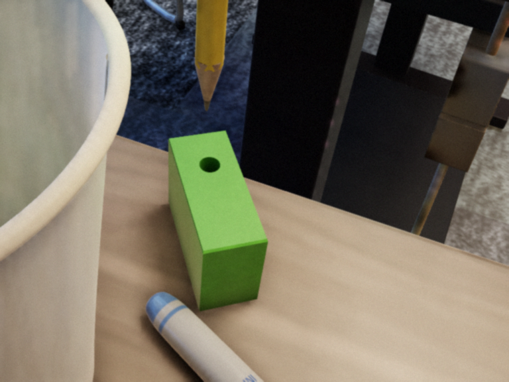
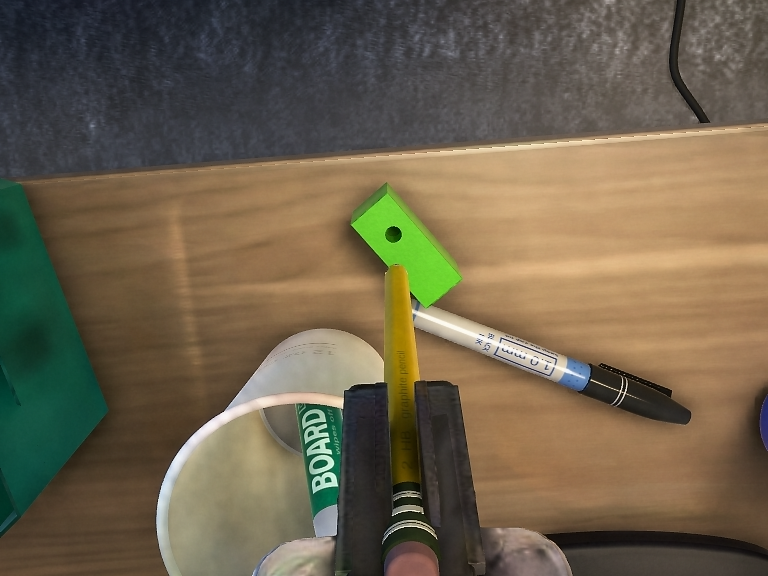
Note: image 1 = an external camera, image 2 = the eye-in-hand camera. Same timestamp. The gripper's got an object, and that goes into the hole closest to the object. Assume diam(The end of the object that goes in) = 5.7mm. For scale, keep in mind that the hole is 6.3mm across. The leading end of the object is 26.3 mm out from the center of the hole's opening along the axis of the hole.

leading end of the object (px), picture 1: (206, 110)
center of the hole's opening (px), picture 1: (209, 164)
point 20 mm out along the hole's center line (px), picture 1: (213, 115)
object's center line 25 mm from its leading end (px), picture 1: (210, 29)
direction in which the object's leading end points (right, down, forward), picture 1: [-0.10, 0.66, 0.74]
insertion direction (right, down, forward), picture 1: [-0.10, 0.65, 0.75]
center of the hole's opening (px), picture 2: (393, 234)
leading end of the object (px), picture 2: (395, 264)
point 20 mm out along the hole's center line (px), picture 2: (394, 245)
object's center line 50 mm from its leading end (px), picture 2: (397, 302)
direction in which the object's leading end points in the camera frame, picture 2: [0.00, -0.24, 0.97]
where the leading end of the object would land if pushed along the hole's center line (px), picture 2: (394, 248)
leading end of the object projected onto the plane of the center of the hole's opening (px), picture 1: (202, 176)
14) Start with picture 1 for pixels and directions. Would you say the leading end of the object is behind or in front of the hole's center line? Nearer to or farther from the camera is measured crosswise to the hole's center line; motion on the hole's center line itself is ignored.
in front
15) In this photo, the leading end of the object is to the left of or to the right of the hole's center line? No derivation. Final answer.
left
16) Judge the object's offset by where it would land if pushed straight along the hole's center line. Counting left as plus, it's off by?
1.8 mm
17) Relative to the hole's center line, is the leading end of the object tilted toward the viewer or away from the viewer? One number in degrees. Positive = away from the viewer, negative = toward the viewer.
-1
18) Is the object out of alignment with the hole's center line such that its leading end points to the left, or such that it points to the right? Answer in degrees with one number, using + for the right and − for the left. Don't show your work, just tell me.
0
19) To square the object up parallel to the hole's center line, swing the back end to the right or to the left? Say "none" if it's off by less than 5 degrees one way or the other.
none
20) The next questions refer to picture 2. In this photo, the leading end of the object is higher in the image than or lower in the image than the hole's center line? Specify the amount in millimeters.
lower, 5.4 mm
